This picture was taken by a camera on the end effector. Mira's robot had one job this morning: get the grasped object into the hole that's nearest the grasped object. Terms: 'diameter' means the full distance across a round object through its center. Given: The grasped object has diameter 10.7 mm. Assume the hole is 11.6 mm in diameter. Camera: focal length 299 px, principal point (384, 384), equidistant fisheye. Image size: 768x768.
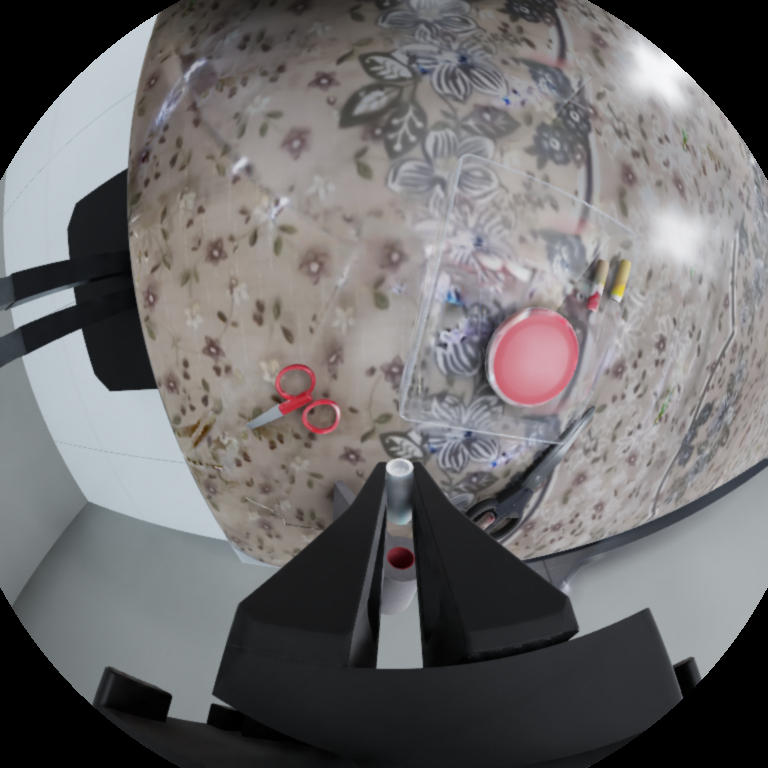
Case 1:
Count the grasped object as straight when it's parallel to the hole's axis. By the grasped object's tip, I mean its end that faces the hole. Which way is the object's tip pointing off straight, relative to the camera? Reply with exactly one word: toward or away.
away
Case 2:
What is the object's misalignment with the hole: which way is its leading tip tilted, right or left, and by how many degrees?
Right, 8 degrees
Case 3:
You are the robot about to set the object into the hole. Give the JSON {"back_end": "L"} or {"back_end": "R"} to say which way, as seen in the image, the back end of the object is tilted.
{"back_end": "L"}
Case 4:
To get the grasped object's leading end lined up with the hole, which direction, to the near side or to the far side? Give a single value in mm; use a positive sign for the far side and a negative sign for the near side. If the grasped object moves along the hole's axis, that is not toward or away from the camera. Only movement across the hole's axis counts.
-4
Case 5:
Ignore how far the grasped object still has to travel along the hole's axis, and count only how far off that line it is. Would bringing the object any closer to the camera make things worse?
No
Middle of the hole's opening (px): (400, 557)
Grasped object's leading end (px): (399, 516)
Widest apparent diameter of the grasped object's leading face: 27 px
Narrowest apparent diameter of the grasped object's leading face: 21 px
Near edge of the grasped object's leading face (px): (396, 526)
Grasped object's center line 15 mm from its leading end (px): (399, 492)
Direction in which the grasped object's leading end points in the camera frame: [0.03, 0.89, 0.46]
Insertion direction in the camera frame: [-0.13, 0.90, 0.41]
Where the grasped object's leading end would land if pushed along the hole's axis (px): (390, 548)
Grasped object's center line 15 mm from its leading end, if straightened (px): (405, 491)
